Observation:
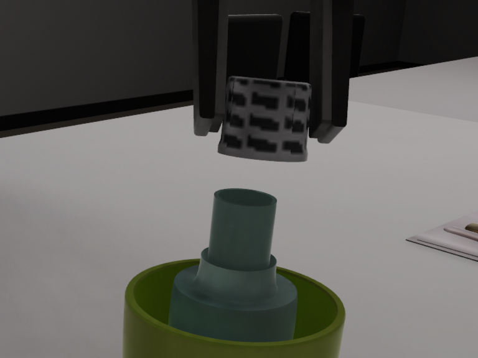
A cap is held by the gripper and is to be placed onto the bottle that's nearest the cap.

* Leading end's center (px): [262, 155]
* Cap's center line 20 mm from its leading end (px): [268, 89]
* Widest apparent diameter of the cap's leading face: 90 px
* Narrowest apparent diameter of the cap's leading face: 8 px
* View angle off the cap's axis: 85 degrees
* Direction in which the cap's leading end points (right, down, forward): [-0.09, 0.99, 0.13]

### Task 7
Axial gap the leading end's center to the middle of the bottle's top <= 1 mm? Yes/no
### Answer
No
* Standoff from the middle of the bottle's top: 15.0 mm

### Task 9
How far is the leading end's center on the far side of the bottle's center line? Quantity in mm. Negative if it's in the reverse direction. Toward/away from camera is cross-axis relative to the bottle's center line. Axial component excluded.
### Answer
-5.8

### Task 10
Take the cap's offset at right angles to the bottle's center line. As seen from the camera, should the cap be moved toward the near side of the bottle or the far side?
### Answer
far

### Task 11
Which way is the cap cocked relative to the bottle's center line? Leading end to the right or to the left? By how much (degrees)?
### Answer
Right, 1 degree

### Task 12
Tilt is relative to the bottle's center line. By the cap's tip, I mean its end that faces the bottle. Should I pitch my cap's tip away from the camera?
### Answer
Yes.

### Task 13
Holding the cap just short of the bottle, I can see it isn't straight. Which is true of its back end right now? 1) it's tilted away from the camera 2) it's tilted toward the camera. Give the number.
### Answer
1
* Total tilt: 7 degrees
